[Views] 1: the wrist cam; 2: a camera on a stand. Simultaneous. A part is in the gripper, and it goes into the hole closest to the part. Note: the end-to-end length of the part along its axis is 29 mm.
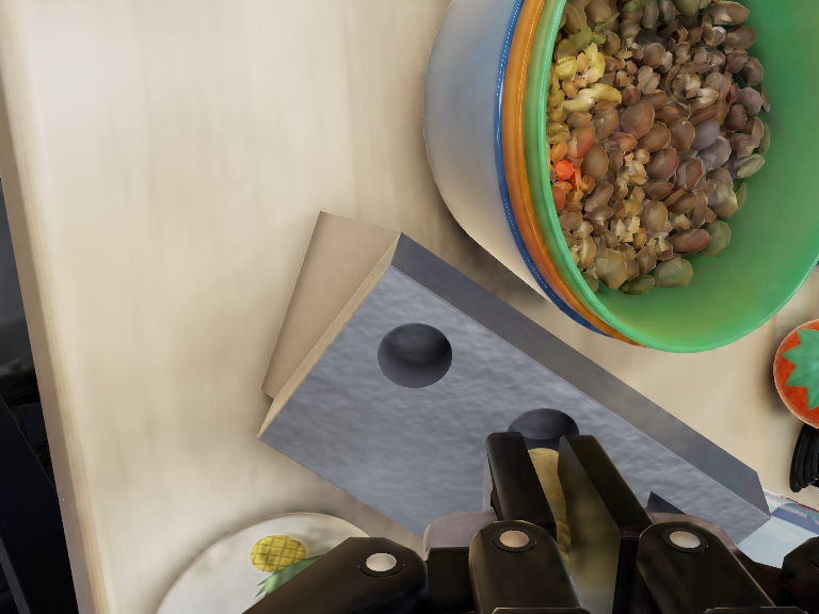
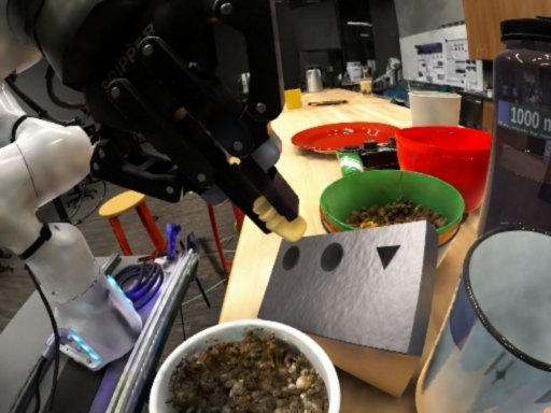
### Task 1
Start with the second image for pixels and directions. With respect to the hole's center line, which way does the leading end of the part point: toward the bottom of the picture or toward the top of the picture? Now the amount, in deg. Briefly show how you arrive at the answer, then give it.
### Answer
Leading end at (298, 231)
20 mm back along its center line: (271, 212)
If it were straight, that would be at (269, 214)
The difference has a component of 2.4 px toward the top of the picture
At about 2.05 px/mm, that's 2.4 / 2.05 = 1.2 mm
Its back end leans asin(1.2 / 20) = 3° that way, so its leading end points toward the bottom of the picture
=> Down, 3°
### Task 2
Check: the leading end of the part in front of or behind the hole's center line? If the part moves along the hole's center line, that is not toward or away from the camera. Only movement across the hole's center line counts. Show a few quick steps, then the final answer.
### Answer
The second image: leading end at (298, 231), hole at (331, 257)
The first image: leading end at (537, 472), hole at (542, 438)
Let g be the gap along the axis, d the offset away from the second image's camera, and s the offset downward in the second image
s ≈ -3.0 mm
In the second image it looks 21.5 mm out along the axis: 0.72 g + 0.69 d + 0.01 s = 21.5
In the first image it looks 6.6 mm out along the axis: 0.61 g - 0.7 d + 0.37 s = 6.6
Solving: g = 22.0 mm, d = 8.2 mm
=> Behind
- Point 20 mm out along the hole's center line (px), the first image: (542, 498)
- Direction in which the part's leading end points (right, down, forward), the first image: [0.07, -0.47, 0.88]
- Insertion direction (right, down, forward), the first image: [0.13, -0.48, 0.87]
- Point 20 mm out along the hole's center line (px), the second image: (306, 242)
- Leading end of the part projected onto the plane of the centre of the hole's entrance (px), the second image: (325, 247)
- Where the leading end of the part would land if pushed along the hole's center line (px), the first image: (537, 407)
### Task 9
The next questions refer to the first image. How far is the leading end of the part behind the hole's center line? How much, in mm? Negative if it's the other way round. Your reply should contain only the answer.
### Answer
-8.6
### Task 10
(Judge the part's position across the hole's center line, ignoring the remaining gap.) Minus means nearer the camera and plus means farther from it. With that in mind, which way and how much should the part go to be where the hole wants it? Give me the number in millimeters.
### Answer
+8.6 mm
